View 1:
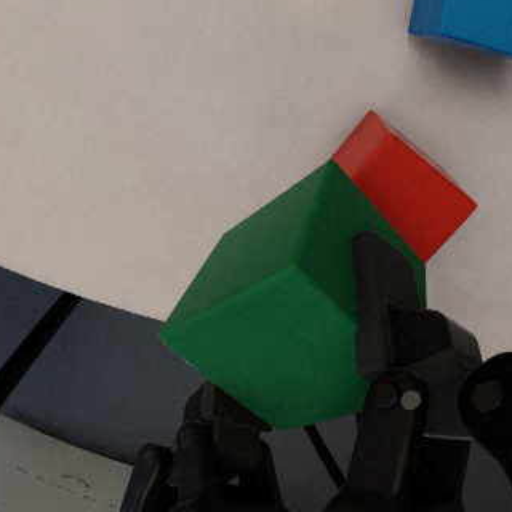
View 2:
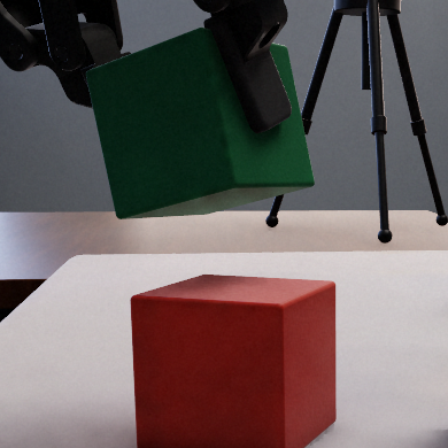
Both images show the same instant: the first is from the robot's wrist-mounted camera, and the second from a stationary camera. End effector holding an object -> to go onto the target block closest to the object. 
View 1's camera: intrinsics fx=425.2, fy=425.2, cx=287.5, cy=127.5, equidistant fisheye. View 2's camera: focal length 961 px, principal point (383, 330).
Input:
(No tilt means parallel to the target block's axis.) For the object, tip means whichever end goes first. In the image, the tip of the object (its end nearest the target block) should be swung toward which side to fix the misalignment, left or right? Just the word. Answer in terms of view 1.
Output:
left
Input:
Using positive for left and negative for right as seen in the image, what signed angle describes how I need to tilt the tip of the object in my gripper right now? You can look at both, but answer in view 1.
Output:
14°
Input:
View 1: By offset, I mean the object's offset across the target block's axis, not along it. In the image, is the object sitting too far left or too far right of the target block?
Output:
Left
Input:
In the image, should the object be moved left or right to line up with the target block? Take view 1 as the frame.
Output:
Right
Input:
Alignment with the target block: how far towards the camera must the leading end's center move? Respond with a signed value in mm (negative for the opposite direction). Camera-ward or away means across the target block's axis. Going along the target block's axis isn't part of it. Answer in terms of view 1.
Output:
-9.2
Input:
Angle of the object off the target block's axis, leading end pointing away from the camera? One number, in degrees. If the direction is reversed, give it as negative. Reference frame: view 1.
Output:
-4
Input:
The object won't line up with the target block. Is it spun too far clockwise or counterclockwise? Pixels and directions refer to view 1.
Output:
It's spun 11° too far clockwise.
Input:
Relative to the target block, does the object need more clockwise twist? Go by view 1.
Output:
No.
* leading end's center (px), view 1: (322, 251)
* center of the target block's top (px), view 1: (395, 220)
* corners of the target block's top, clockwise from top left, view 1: (390, 132), (480, 206), (398, 293), (305, 231)
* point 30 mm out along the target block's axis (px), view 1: (413, 259)
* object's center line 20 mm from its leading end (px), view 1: (309, 291)
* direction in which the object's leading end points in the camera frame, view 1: [0.24, -0.35, 0.90]
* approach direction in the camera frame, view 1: [0.04, -0.23, 0.97]
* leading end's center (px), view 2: (218, 202)
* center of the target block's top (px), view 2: (238, 287)
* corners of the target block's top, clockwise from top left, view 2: (127, 295), (202, 273), (337, 280), (281, 304)
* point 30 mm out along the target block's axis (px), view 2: (236, 192)
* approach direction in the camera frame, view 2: [-0.01, 0.98, 0.20]
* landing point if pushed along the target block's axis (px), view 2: (220, 274)
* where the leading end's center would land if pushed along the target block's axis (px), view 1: (319, 219)
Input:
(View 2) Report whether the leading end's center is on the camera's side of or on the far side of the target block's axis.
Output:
far side
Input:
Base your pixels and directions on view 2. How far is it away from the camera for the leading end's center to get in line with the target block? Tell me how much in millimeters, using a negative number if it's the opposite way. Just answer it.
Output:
-29.1
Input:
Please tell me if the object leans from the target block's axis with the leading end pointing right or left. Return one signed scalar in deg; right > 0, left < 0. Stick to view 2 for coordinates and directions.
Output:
10
